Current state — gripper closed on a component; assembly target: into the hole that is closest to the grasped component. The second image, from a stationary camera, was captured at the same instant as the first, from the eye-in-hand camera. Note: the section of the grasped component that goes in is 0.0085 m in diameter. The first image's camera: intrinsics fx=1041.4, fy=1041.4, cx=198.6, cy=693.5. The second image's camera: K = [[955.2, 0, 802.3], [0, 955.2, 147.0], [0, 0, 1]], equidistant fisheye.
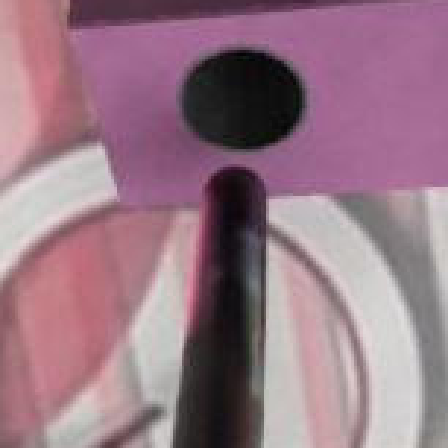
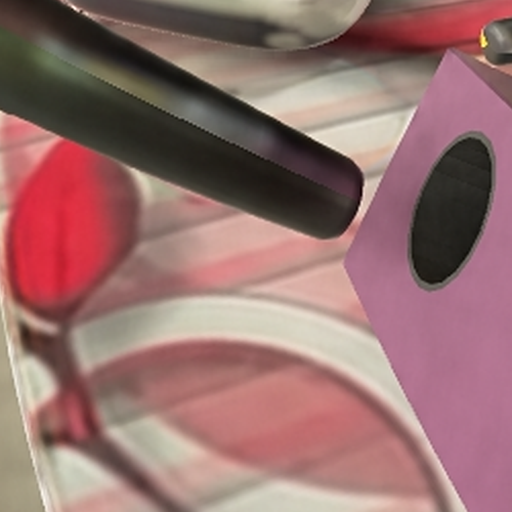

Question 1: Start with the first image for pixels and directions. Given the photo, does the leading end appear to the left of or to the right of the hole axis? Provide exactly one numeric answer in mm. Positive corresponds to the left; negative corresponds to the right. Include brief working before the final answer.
Leading end at (235, 185), hole at (242, 102)
Gap along the axis ≈ 8.3 mm
Pushed straight in, it lands at (239, 124)
Its miss has a component of 2.2 px to the left
Scale that way ≈ 8.99 px/mm
Offset = 2.2 / 8.99 = 0.2 mm
Answer: 0.2
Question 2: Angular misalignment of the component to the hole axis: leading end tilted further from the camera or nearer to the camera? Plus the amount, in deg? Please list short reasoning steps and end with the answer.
If it were straight, the component would be seen about 48° from end-on
It's seen about 45° from end-on
Its rear end leans 48 - 45 = 3° nearer to the camera, so its leading end points further from the camera
Answer: 3° further
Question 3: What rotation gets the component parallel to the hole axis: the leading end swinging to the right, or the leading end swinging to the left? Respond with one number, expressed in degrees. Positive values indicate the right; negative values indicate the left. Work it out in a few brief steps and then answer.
Leading end at (235, 185)
30 mm back along its center line: (218, 417)
If it were straight, that would be at (222, 426)
The difference has a component of 4.2 px to the left
At about 9.83 px/mm, that's 4.2 / 9.83 = 0.4 mm
Its rear end leans asin(0.4 / 30) = 1° that way, so its leading end points to the right
Answer: -1
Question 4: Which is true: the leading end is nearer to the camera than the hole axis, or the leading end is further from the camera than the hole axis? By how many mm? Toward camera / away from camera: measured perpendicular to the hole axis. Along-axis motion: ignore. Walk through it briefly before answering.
The first image: leading end at (235, 185), hole at (242, 102)
The second image: leading end at (349, 205), hole at (449, 209)
Let g be the gap along the axis, d the offset away from the first image's camera, and s the offset to the right in the first image
s ≈ -0.2 mm
In the first image it looks 8.0 mm out along the axis: 0.7 g + 0.72 d = 8.0
In the second image it looks 2.6 mm across the axis (down is positive): 0.9 d + 0.43 s = 2.6
Solving: g = 8.4 mm, d = 3.0 mm
Answer: 3.0 mm further
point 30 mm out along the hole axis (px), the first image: (229, 338)
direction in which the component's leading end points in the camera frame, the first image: [0.07, -0.94, 0.33]
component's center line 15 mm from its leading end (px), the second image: (191, 134)
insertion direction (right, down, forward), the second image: [0.63, 0.34, 0.70]
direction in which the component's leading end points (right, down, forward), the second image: [0.61, 0.39, 0.69]
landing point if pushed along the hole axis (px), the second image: (432, 235)
